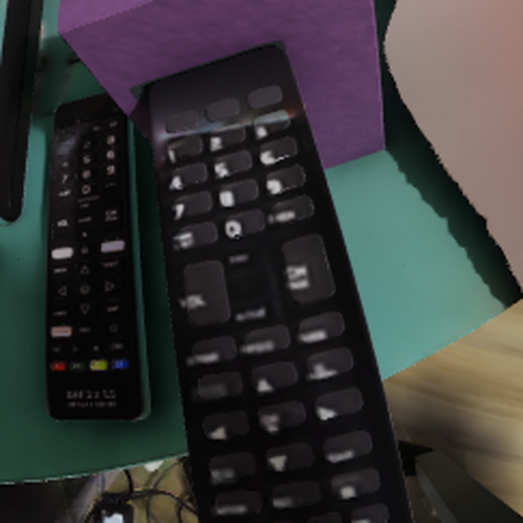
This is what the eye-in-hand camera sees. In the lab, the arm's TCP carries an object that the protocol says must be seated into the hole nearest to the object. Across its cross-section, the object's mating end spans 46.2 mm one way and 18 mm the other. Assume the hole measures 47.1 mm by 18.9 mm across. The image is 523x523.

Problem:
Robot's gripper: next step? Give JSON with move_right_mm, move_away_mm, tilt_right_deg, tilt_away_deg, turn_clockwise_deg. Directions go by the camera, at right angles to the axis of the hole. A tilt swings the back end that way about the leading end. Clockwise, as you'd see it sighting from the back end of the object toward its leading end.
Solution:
{"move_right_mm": -2.7, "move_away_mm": 2.4, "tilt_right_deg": 0, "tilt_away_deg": 0, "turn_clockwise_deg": -1}
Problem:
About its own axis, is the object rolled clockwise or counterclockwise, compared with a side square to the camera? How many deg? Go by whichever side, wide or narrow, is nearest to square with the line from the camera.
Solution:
counterclockwise, 9 degrees
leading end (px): [220, 76]
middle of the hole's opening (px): [212, 81]
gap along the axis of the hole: 0.01 cm
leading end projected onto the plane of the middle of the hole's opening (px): [219, 75]
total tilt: 0 degrees
